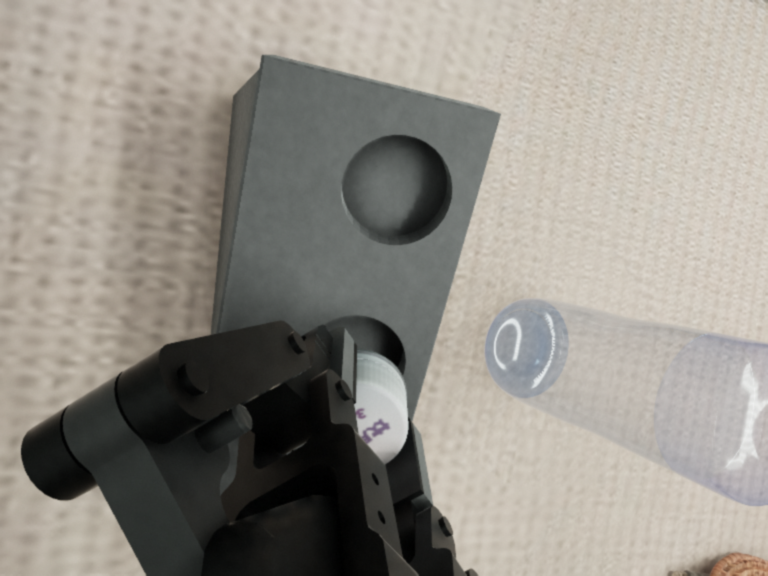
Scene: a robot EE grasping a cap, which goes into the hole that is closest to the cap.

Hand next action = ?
It's lined up and straight, so slide it straight in.
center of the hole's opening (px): (354, 362)
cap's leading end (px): (355, 394)
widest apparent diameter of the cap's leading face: 102 px
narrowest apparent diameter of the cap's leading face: 89 px
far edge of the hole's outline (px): (355, 407)
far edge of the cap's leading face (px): (356, 438)
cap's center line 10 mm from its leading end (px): (355, 411)
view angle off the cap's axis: 30 deg
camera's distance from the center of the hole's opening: 21.9 cm
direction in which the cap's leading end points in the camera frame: [-0.04, -0.35, 0.94]
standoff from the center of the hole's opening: 21.4 mm
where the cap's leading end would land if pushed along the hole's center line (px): (355, 363)
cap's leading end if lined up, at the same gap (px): (355, 393)
